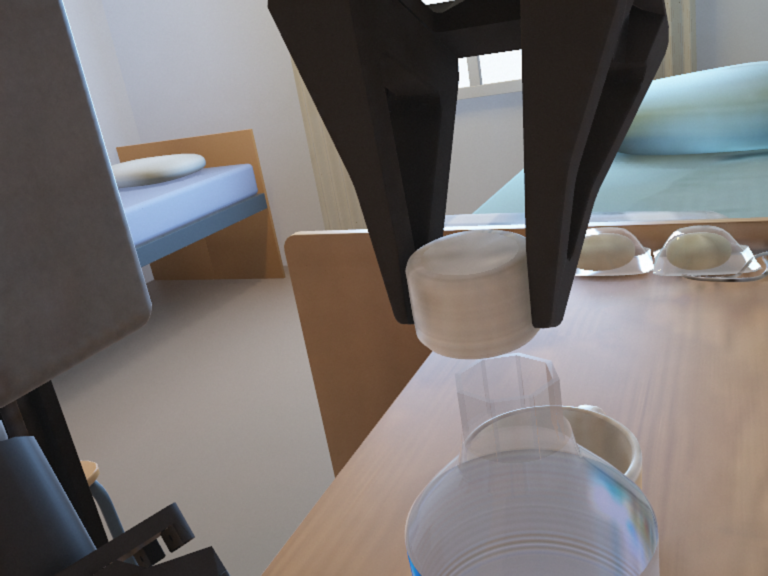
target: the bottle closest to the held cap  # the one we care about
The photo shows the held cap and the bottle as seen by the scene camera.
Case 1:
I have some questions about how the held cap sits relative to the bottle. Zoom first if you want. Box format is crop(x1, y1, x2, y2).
crop(330, 230, 600, 500)
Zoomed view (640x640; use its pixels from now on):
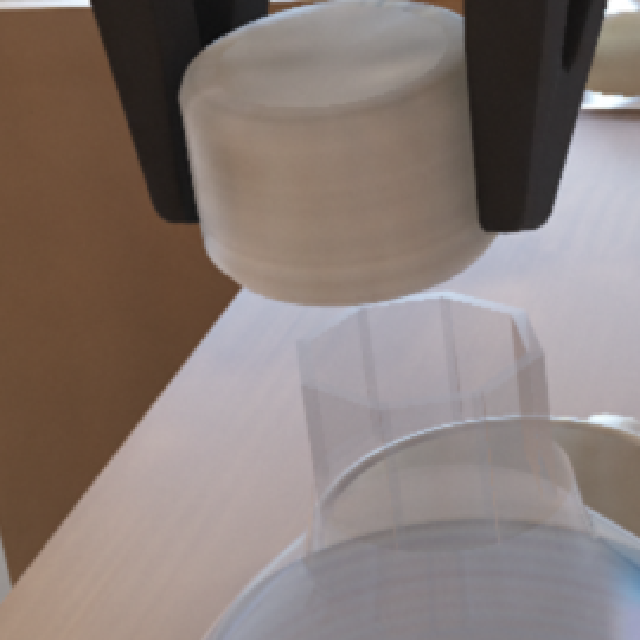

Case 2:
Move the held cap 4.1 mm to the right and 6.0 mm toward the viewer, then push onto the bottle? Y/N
No. Swing the held cap's upper end 7° away from the viewer, pivoting on its bottom. Then make that move, and guide it straight on.
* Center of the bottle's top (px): [415, 346]
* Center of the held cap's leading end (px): [356, 234]
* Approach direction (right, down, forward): [0.17, 0.93, 0.32]
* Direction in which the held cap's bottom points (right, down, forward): [0.19, 0.88, 0.43]
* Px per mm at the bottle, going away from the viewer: 4.9
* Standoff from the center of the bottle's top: 9.6 mm
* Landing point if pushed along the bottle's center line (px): [368, 323]
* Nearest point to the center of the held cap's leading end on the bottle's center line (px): [403, 254]
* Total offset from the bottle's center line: 7.3 mm
